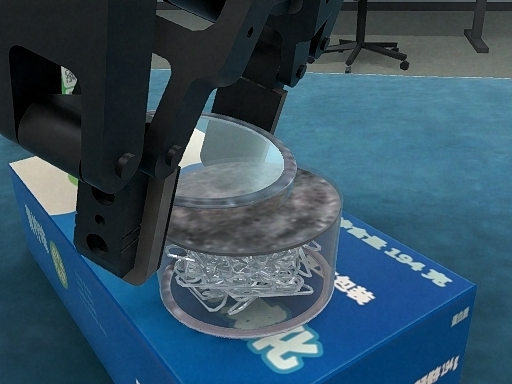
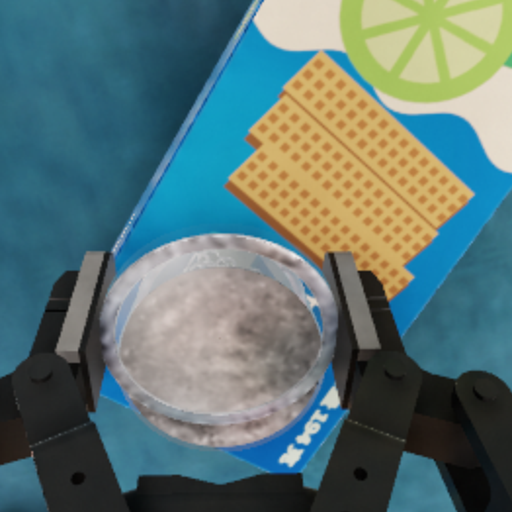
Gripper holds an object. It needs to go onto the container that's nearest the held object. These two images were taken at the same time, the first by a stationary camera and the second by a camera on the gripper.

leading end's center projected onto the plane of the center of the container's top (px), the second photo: (219, 309)
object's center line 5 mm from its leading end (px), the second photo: (220, 335)
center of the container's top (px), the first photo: (244, 200)
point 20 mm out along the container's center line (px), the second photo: (221, 404)
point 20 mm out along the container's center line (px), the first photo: (241, 137)
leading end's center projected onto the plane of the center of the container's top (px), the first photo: (195, 191)
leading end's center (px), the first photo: (194, 168)

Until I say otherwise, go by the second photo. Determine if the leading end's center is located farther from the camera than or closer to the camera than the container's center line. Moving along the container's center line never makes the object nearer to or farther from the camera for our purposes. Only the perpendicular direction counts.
closer

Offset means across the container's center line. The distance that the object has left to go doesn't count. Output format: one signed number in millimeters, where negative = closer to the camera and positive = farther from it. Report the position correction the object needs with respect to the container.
16

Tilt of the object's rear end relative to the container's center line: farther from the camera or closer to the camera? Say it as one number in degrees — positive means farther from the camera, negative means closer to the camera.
11

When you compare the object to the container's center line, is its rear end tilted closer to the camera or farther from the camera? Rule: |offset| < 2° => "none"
farther
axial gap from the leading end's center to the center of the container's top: 8 mm

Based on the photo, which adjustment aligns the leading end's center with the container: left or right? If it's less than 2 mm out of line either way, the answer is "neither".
neither
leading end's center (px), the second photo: (219, 323)
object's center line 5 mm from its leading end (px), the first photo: (195, 153)
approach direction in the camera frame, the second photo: [-0.04, -0.31, 0.95]

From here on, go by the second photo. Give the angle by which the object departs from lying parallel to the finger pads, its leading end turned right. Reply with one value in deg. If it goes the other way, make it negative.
-1
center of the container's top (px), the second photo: (221, 361)
